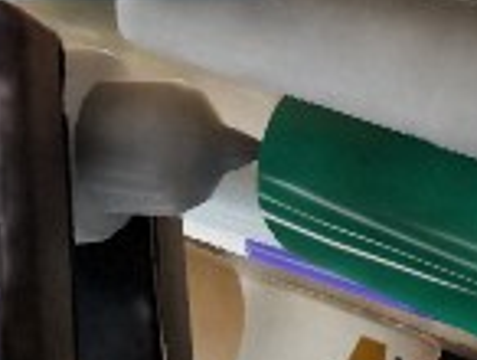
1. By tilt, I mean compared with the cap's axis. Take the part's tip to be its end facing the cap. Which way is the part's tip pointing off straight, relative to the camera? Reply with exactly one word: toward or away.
away
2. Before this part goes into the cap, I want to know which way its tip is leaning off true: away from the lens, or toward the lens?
Away from the lens
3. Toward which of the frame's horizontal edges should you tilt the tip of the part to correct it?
Toward the bottom edge
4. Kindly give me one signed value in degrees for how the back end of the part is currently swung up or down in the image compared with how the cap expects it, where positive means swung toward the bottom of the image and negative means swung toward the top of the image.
+11°
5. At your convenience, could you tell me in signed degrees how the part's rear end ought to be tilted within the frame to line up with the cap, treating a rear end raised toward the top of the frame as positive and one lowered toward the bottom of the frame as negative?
+11°
